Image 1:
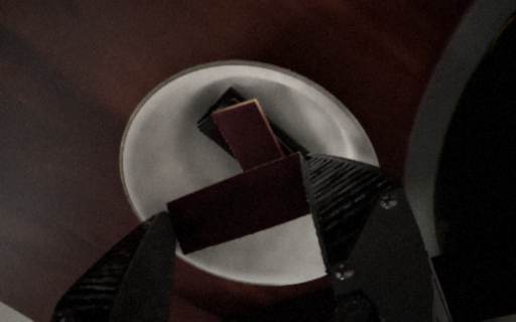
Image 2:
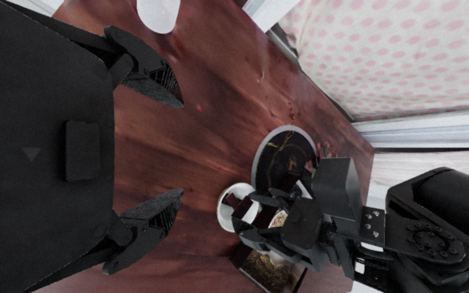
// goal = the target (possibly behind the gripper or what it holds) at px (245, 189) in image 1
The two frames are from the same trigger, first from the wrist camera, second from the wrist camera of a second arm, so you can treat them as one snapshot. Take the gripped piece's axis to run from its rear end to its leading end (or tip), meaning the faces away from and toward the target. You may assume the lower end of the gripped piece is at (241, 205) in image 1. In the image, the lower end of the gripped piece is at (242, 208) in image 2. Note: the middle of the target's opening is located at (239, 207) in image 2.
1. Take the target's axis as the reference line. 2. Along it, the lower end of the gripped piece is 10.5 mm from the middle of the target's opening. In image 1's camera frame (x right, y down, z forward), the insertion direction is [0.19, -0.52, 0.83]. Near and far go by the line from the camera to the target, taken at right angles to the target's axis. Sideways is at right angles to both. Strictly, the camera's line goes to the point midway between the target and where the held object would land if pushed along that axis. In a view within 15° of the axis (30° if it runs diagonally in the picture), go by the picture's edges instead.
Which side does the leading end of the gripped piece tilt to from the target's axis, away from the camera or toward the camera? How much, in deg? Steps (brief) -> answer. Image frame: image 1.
Leading end at (241, 205)
10 mm back along its center line: (235, 209)
If it were straight, that would be at (235, 221)
The difference has a component of 8.8 px toward the camera
At about 2.03 px/mm, that's 8.8 / 2.03 = 4.3 mm
Its rear end leans asin(4.3 / 10) = 25° that way, so its leading end points away from the camera
So: away, 25 deg
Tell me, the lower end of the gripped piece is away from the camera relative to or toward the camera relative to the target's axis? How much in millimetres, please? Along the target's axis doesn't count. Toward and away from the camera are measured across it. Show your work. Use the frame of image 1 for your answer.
Image 1: leading end at (241, 205), target at (245, 189)
Image 2: leading end at (242, 208), target at (239, 207)
Let g be the gap along the axis, d the offset away from image 1's camera, and s the offset to the right in image 1
s ≈ 0.9 mm
In image 1 it looks 6.4 mm out along the axis: 0.61 g + 0.8 d = 6.4
In image 2 it looks -0.4 mm across the axis (down is positive): 0.87 d - 0.49 s = -0.4
Solving: g = 10.4 mm, d = 0.0 mm
So: 0.0 mm
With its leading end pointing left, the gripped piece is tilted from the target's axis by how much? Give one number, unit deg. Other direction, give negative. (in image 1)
-9
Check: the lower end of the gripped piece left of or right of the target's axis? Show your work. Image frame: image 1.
Leading end at (241, 205), target at (245, 189)
Gap along the axis ≈ 10.5 mm
Pushed straight in, it lands at (247, 190)
Its miss has a component of 2.2 px right
Scale that way ≈ 2.41 px/mm
Offset = 2.2 / 2.41 = 0.9 mm
So: right
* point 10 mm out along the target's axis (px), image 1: (239, 203)
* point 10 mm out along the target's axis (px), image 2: (241, 208)
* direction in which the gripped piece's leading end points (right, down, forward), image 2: [-0.36, 0.45, 0.82]
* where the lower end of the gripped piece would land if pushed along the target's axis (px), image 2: (239, 207)
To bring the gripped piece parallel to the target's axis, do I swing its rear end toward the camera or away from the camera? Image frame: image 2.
away
